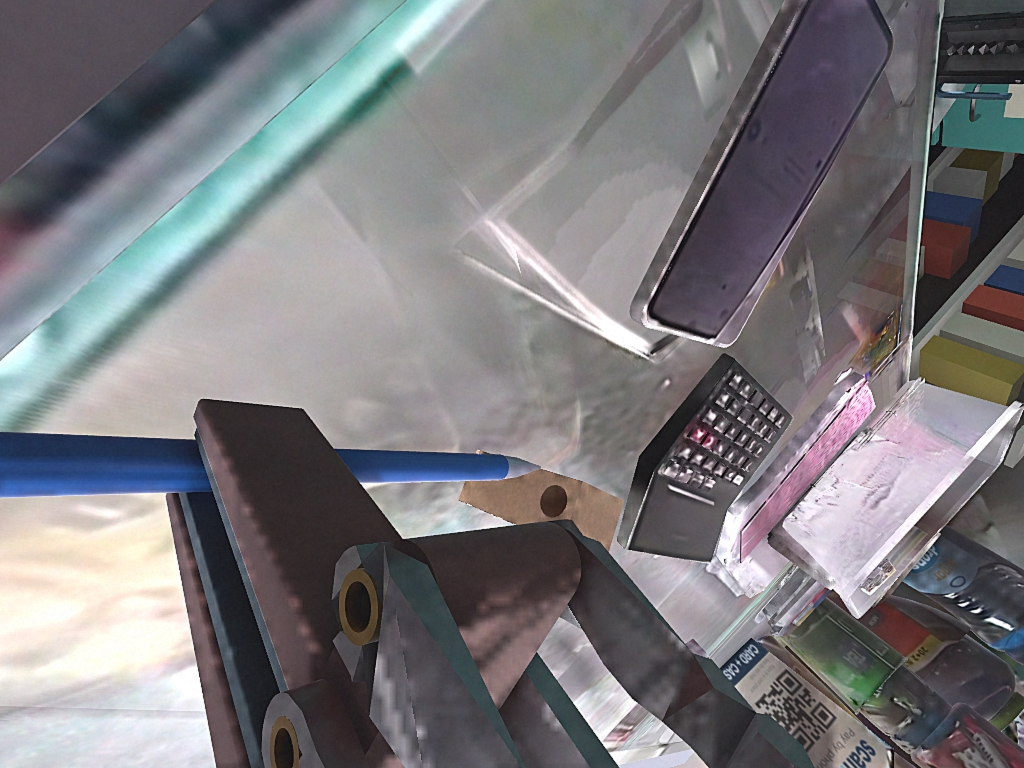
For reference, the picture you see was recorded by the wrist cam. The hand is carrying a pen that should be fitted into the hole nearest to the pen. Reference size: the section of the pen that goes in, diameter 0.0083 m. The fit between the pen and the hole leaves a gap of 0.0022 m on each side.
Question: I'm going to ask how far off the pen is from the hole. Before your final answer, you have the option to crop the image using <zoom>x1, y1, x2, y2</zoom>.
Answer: <zoom>490, 390, 650, 550</zoom>
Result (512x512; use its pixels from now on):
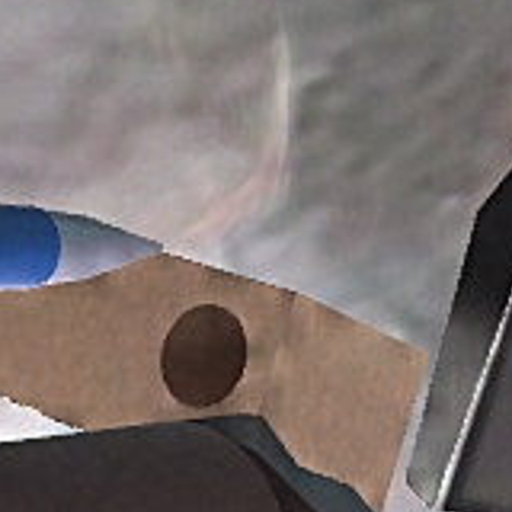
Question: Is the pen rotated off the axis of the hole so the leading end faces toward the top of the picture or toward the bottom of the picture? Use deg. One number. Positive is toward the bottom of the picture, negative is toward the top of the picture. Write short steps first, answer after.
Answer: Leading end at [159, 247]
20 mm back along its center line: [42, 247]
If it were straight, that would be at [49, 196]
The difference has a component of 49.0 px toward the bottom of the picture
At about 9.71 px/mm, that's 49.0 / 9.71 = 5.0 mm
Its rear end leans asin(5.0 / 20) = 14° that way, so its leading end points toward the top of the picture
Final answer: -14
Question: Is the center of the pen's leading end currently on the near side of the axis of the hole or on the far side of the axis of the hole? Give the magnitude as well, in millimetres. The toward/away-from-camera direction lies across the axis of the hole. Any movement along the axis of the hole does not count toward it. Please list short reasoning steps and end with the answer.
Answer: Leading end at [159, 247], hole at [203, 355]
Gap along the axis ≈ 20.6 mm
Pushed straight in, it lands at [257, 292]
Its miss has a component of 27.6 px to the near side
Scale that way ≈ 6.69 px/mm
Offset = 27.6 / 6.69 = 4.1 mm
Final answer: 4.1 mm to the near side
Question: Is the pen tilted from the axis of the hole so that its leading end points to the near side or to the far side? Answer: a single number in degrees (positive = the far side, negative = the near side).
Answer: 4
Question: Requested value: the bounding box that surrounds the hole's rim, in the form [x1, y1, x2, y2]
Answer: [160, 304, 247, 408]
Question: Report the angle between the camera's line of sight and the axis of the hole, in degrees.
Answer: 36
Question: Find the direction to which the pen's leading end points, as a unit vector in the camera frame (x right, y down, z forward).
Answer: [0.65, 0.13, 0.75]
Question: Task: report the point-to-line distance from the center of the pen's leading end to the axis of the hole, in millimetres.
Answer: 10.5
